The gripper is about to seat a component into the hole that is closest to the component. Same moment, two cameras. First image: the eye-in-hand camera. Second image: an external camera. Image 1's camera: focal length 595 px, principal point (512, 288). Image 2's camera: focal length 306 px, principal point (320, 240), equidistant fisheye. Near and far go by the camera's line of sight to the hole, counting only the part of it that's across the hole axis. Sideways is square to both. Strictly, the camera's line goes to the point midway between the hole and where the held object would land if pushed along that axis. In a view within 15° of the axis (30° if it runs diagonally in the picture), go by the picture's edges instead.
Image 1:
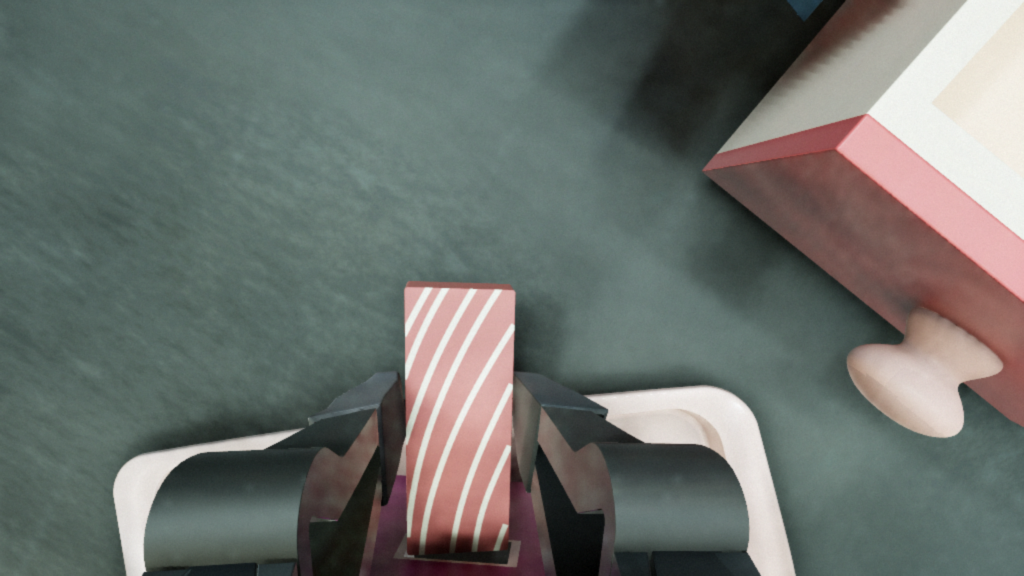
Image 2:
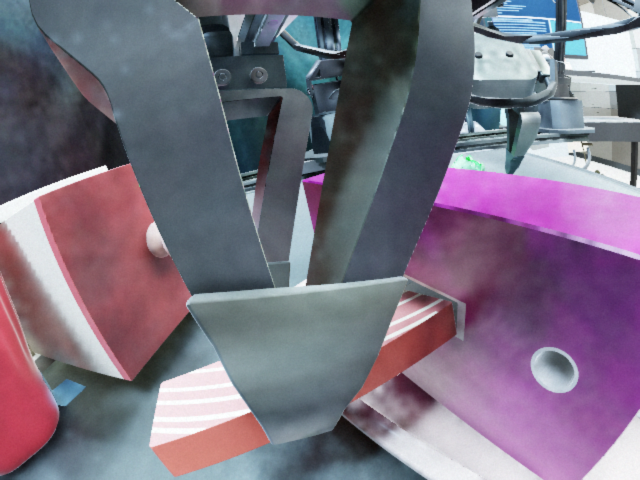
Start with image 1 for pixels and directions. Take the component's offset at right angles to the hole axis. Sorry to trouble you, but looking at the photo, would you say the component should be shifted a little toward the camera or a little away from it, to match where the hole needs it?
toward
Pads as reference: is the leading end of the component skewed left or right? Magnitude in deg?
0 degrees
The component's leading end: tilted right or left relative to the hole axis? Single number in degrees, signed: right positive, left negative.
-1
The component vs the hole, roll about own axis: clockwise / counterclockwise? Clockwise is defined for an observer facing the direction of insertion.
counterclockwise
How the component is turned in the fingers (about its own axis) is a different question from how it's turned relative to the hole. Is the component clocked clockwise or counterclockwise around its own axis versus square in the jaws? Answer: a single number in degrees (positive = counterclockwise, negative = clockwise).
1
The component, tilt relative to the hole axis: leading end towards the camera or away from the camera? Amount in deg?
away, 1 degree
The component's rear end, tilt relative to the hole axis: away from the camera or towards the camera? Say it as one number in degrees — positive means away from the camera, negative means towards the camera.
-1
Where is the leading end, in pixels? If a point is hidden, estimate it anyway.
(457, 543)
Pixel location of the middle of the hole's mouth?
(458, 549)
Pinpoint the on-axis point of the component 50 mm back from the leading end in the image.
(459, 369)
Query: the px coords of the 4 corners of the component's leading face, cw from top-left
(409, 535), (504, 531), (508, 551), (407, 556)
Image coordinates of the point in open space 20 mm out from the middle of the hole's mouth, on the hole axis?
(457, 480)
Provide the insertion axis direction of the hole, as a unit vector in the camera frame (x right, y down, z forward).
[0.00, 0.99, 0.17]
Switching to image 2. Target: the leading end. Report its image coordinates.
(420, 306)
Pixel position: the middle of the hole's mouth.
(418, 298)
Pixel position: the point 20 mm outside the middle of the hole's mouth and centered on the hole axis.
(360, 333)
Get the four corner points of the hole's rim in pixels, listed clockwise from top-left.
(385, 267), (457, 302), (456, 334), (389, 295)
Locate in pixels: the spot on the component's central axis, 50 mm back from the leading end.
(250, 393)
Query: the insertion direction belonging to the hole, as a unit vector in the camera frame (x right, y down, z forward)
[0.86, -0.34, 0.37]
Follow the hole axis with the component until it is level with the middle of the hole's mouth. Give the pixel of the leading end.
(421, 306)
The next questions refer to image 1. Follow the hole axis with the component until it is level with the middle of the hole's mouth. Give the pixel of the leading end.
(457, 543)
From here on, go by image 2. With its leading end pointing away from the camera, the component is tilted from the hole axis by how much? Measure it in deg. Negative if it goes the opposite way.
-1
